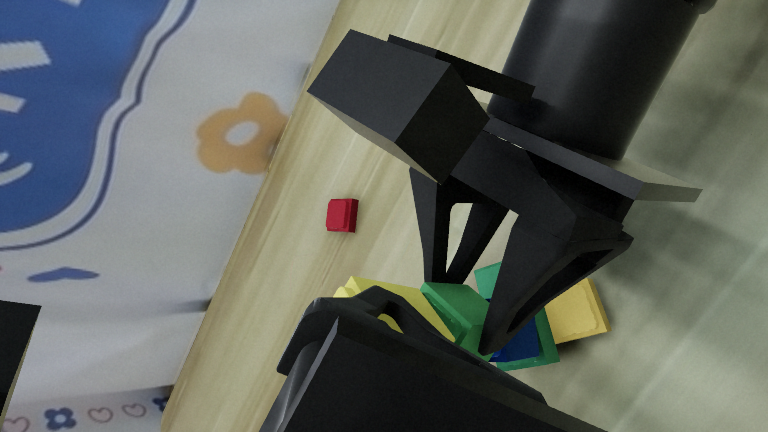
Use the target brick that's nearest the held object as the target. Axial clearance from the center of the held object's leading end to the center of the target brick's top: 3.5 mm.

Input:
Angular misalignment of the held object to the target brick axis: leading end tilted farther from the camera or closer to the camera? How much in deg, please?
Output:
closer, 7°
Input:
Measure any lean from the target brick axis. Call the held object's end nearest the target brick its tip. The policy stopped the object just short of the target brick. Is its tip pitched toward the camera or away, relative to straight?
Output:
Its tip is pitched toward the camera.
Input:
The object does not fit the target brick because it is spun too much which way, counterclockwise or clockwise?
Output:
clockwise
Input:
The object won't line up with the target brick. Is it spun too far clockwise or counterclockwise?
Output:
It's spun 5° too far clockwise.
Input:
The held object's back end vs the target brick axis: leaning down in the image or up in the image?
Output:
up
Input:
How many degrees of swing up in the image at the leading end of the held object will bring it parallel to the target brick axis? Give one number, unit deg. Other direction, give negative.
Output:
7
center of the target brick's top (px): (423, 331)
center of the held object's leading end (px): (417, 339)
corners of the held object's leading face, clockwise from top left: (419, 288), (457, 339), (416, 394), (384, 339)
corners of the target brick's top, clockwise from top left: (418, 288), (458, 326), (428, 376), (391, 334)
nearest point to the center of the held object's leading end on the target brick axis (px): (418, 331)
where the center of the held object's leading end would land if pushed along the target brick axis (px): (422, 339)
